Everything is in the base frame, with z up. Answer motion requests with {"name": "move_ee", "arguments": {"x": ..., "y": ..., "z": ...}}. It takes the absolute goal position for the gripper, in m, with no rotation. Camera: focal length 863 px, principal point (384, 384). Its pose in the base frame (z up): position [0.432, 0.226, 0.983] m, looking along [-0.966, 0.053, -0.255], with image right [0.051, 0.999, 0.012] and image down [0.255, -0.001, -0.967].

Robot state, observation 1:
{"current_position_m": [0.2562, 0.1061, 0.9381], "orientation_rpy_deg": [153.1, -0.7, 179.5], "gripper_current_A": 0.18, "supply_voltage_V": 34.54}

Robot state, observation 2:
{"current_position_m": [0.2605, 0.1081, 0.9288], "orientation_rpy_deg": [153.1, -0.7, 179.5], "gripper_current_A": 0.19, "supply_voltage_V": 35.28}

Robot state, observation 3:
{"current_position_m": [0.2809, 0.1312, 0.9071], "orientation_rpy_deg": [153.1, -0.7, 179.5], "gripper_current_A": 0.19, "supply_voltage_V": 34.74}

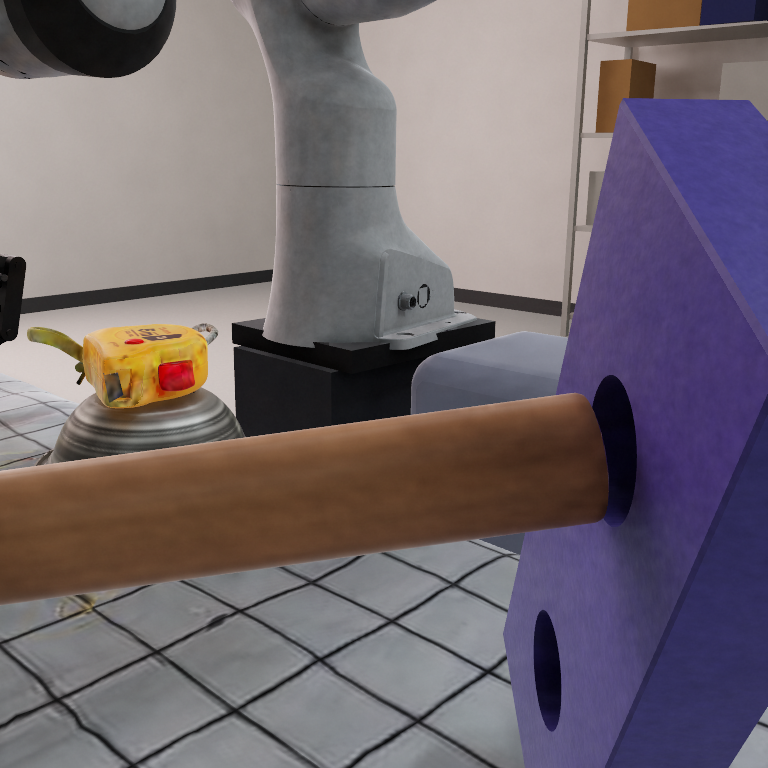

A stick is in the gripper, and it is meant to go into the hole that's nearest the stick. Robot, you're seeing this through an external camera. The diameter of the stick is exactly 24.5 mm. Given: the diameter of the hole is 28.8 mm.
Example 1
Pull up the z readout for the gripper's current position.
0.9071 m
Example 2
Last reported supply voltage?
34.74 V
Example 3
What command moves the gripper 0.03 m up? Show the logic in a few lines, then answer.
Now at [0.2809, 0.1312, 0.9071]
Move by [0.0000, 0.0000, 0.0300]
x: 0.2809 + 0.0000 = 0.2809
y: 0.1312 + 0.0000 = 0.1312
z: 0.9071 + 0.0300 = 0.9371
=> {"name": "move_ee", "arguments": {"x": 0.2809, "y": 0.1312, "z": 0.9371}}
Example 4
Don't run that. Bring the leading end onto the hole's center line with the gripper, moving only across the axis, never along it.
{"name": "move_ee", "arguments": {"x": 0.2789, "y": 0.1312, "z": 0.9075}}
